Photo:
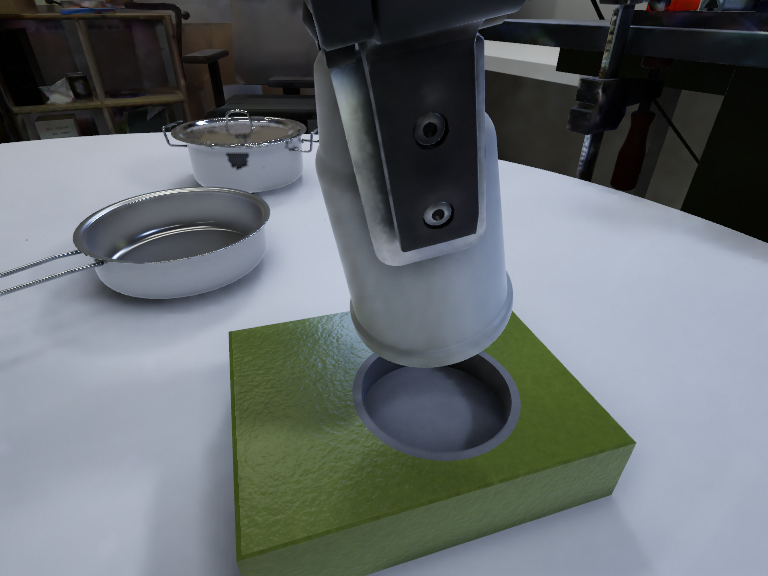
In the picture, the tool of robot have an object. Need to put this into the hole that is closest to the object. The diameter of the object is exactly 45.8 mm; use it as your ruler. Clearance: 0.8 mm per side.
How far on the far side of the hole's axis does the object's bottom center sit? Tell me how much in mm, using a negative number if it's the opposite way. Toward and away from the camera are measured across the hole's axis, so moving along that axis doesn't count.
+3

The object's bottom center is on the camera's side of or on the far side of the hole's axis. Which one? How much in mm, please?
3 mm to the far side

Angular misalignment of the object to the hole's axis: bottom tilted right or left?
right

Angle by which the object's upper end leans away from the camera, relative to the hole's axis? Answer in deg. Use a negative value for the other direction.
-13.3

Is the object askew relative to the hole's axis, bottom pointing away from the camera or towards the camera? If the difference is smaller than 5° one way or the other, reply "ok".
away
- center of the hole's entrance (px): [435, 389]
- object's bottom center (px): [430, 303]
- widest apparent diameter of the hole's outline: 151 px
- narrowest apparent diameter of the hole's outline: 109 px
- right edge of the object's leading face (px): [512, 302]
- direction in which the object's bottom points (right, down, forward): [0.19, 0.70, 0.69]
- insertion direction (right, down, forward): [-0.01, 0.84, 0.54]

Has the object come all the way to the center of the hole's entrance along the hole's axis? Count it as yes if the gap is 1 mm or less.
no
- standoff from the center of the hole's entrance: 30 mm
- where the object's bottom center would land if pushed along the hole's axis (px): [424, 380]
